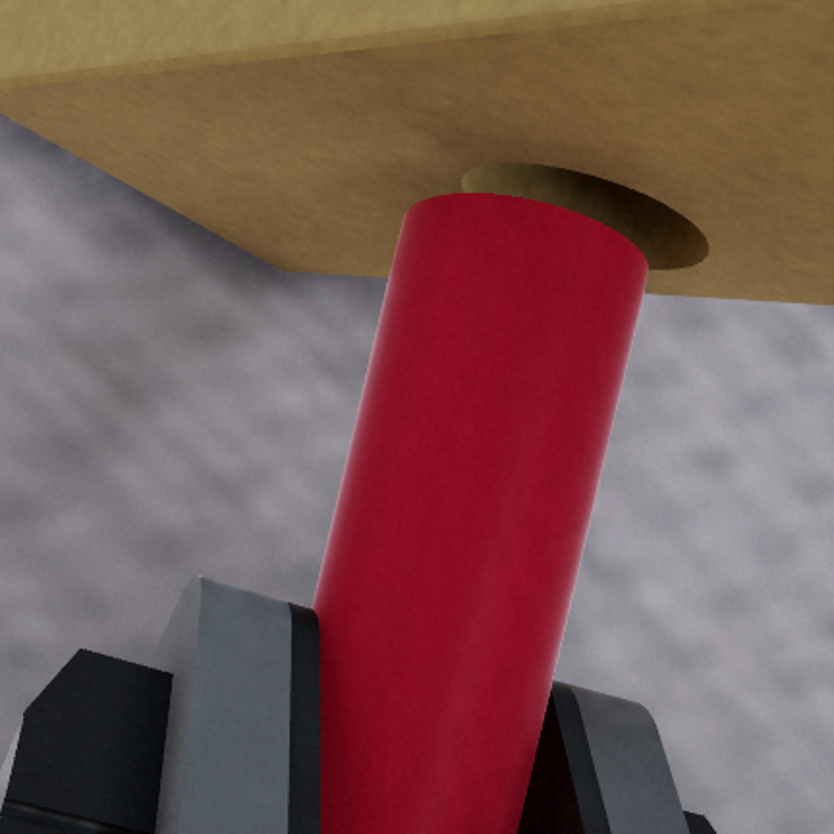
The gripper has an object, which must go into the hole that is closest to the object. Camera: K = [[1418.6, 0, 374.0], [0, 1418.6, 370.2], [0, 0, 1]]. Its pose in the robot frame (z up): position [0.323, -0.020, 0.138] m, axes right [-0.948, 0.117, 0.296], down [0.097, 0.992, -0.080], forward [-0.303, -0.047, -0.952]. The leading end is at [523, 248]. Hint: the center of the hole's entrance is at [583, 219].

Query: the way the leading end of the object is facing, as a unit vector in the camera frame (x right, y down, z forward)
[0.24, -0.93, 0.26]
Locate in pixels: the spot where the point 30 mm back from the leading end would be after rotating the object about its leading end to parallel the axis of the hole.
[366, 736]
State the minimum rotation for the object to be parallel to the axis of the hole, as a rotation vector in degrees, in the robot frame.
[-5, 3, -3]
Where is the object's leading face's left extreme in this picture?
[402, 221]
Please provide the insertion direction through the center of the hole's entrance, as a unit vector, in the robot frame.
[-0.44, -0.90, 0.00]
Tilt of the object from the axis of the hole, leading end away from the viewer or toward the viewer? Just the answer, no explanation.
Away
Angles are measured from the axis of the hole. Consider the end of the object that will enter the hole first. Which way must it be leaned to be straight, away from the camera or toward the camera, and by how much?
Toward the camera, 5°
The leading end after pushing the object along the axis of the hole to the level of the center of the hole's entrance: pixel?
[548, 171]
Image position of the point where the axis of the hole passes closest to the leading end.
[560, 291]
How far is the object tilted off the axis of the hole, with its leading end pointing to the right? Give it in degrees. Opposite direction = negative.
-4
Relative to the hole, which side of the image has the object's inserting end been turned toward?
Left
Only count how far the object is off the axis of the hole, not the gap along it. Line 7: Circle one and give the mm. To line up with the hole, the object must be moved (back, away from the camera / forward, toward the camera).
Back, away from the camera, 6.8 mm
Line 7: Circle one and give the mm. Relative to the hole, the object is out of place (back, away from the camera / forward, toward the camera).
Forward, toward the camera, 6.8 mm
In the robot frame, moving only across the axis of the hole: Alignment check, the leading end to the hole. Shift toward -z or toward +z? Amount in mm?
-z, 5.4 mm
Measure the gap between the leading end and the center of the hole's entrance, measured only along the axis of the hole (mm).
5.1 mm
